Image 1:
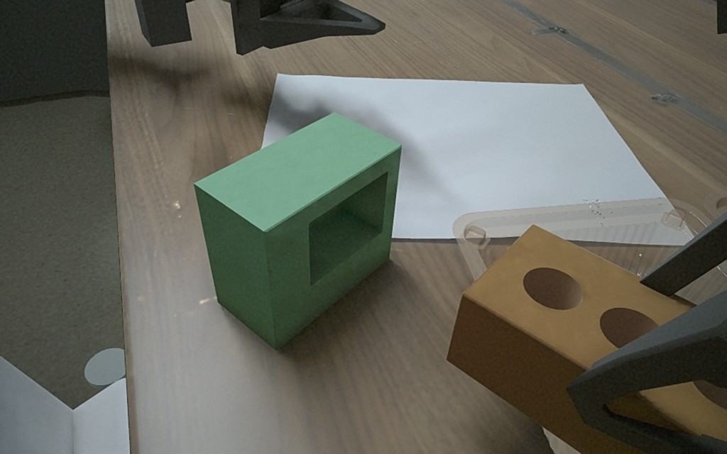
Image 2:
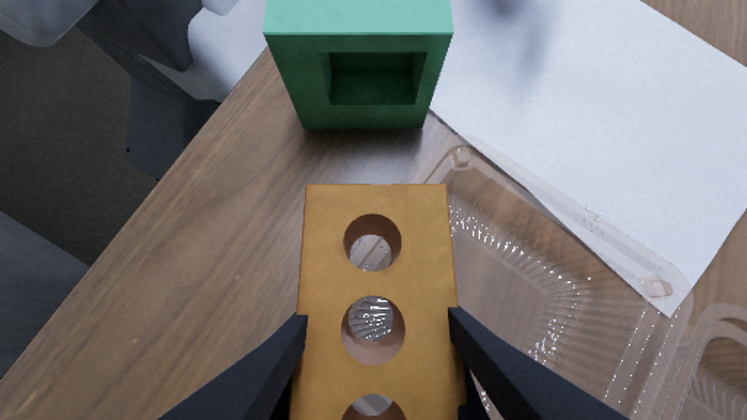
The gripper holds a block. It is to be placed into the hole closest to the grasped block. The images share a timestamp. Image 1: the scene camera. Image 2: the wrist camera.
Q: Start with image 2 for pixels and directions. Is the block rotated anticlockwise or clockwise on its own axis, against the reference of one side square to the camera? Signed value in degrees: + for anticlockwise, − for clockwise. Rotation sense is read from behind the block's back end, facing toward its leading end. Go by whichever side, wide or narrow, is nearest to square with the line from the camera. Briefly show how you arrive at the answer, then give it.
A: Across its leading end, its midline runs from (314,199) to (434,199)
Square to the camera, that would run from (315,200) to (434,198)
So it's rolled about 2° clockwise
Final answer: -2

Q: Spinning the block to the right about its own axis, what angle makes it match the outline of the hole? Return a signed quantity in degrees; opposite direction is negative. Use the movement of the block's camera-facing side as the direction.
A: -1

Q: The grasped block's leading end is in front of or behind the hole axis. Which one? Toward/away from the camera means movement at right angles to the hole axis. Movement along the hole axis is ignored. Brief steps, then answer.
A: Image 2: leading end at (374,199), hole at (372,81)
Image 1: leading end at (489,290), hole at (349,228)
Let g be the gap along the axis, d the offset away from image 2's camera, and s the offset to the right in image 2
s ≈ -0.2 mm
In image 2 it looks 47.0 mm out along the axis: 0.74 g + 0.67 d = 47.0
In image 1 it looks -7.9 mm across the axis (down is positive): 0.64 d - 0.77 s = -7.9
Solving: g = 74.9 mm, d = -12.6 mm
Final answer: in front
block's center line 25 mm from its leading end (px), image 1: (547,324)
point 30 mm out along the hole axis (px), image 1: (399,258)
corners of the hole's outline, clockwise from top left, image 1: (308,223), (388,170), (382,231), (310,286)
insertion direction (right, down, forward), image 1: [-0.76, -0.46, 0.47]
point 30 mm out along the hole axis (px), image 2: (373,128)
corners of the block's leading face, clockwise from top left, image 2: (305,182), (447,182), (425,211), (321,211)
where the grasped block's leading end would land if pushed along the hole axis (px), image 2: (372,63)
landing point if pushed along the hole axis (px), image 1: (349,208)

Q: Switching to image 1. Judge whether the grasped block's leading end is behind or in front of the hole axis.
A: in front

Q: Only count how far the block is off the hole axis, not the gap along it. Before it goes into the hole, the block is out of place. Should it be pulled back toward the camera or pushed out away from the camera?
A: Pushed out
